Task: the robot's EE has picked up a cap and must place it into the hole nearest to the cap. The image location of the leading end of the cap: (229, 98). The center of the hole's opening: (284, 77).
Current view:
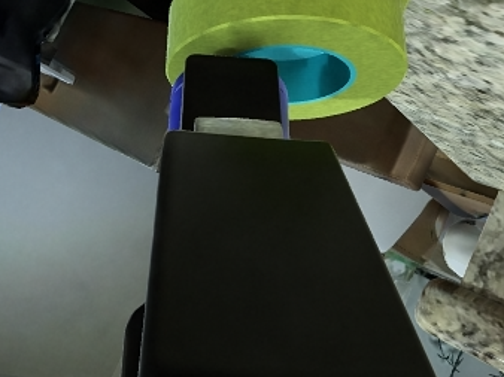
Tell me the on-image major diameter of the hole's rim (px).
130 px
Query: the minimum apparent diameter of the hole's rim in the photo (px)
55 px
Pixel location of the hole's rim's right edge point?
(350, 77)
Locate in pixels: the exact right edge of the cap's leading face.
(287, 98)
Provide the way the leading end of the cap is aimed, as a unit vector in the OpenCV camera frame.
[0.02, -0.73, 0.68]
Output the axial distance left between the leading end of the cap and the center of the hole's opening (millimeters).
8.0 mm
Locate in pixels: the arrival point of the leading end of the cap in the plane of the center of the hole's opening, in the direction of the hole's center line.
(229, 71)
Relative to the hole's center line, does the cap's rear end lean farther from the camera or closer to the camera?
Closer
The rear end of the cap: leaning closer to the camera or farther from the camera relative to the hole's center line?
Closer
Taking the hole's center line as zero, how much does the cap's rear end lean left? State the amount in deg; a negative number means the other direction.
-0.9
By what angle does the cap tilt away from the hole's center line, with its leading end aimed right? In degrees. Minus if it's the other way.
-0.9
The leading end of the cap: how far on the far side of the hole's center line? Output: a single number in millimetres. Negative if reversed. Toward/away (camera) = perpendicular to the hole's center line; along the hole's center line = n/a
-4.1
